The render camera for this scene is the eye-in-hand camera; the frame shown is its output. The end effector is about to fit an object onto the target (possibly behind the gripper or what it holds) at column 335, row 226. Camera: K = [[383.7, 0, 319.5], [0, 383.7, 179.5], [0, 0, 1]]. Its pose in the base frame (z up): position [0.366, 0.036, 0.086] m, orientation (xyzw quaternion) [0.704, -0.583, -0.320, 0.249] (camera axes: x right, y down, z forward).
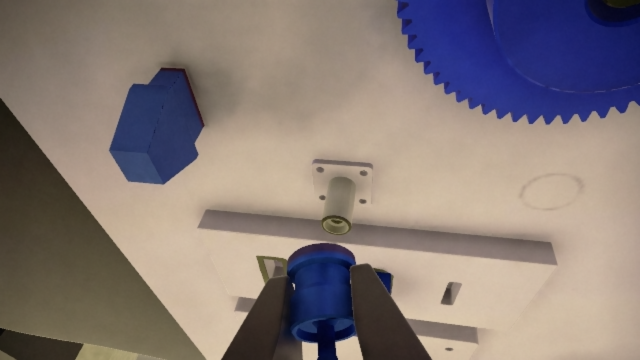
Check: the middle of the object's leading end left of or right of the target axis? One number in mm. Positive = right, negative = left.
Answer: -2.2
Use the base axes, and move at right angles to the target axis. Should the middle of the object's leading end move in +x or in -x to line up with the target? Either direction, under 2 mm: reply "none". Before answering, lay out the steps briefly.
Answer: Move right ≈ 2.2 mm, along [0.04, -1.00, 0.00]
Move away from the camera ≈ 13.3 mm, along [-1.00, -0.04, 0.00]
x: 2.2 × 0.04 + 13.3 × -1.0 = -13.2 mm
So: -x
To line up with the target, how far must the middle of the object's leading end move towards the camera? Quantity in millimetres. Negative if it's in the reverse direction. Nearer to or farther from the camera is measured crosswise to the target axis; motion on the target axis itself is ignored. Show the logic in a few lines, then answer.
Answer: Leading end at x=320, y=260, target at x=335, y=226
Gap along the axis ≈ 18.9 mm
Pushed straight on, it lands at x=333, y=193
Its miss has a component of 31.7 px towards the camera
Scale that way ≈ 2.38 px/mm
Offset = 31.7 / 2.38 = 13.3 mm
So: -13.3
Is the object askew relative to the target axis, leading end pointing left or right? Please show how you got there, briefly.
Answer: Leading end at x=320, y=260
10 mm back along its center line: x=324, y=305
If it were straight, that would be at x=312, y=304
The difference has a component of 11.1 px right
At about 5.09 px/mm, that's 11.1 / 5.09 = 2.2 mm
Its tail end leans asin(2.2 / 10) = 13° that way, so its leading end points left
So: left
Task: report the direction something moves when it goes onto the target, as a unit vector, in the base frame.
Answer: [0.00, 0.00, -1.00]
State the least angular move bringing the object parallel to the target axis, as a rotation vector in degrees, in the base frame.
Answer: [-13, 0, 0]
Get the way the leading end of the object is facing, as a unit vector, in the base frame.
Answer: [0.00, 0.22, -0.98]
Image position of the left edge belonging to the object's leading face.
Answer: x=286, y=260
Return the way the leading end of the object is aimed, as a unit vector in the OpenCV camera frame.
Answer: [-0.06, -0.75, 0.66]
